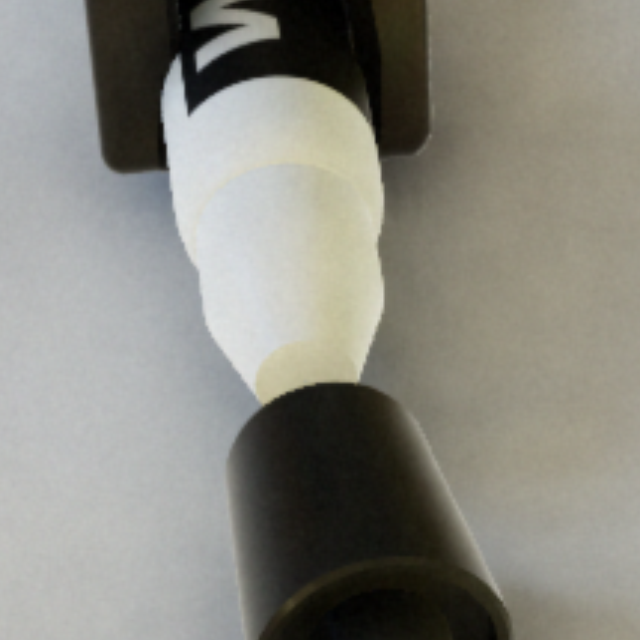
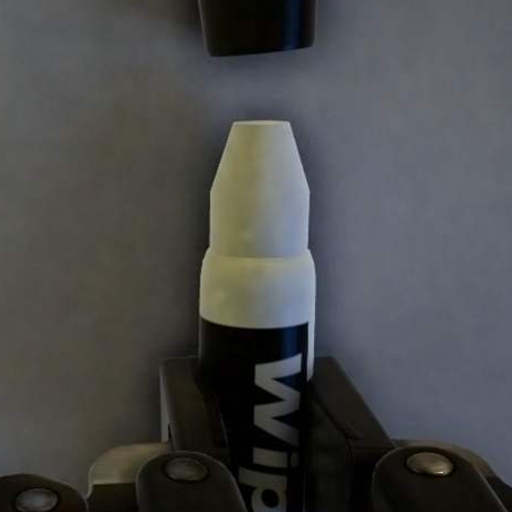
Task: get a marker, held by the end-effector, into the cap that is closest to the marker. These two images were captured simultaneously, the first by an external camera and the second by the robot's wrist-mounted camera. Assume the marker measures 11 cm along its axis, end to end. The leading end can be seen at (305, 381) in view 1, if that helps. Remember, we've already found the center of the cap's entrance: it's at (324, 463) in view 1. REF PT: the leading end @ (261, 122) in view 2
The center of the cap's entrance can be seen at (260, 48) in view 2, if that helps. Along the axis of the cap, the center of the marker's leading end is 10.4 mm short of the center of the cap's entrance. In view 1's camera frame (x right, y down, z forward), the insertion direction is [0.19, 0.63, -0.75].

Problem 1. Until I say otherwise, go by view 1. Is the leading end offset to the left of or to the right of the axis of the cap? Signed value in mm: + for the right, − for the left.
+0.4
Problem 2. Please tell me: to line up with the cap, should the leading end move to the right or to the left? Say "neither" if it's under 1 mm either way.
neither
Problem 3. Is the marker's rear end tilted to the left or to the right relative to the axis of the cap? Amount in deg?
5° right
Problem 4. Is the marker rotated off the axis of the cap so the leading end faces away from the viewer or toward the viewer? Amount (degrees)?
1° away
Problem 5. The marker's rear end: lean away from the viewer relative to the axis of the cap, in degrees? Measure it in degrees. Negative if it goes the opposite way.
-1
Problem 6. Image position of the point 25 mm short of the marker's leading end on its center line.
(277, 188)
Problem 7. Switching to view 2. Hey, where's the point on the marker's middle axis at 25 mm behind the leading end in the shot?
(256, 290)
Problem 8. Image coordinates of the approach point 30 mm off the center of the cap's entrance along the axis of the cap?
(270, 253)
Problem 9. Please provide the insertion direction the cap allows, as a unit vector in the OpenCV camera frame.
[-0.10, -0.95, -0.29]
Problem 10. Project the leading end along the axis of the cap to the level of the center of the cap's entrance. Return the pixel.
(257, 48)
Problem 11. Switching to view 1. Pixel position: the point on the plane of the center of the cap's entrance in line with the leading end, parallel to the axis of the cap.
(329, 462)
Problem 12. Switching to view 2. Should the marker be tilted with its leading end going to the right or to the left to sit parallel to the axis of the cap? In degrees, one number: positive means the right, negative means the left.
-4
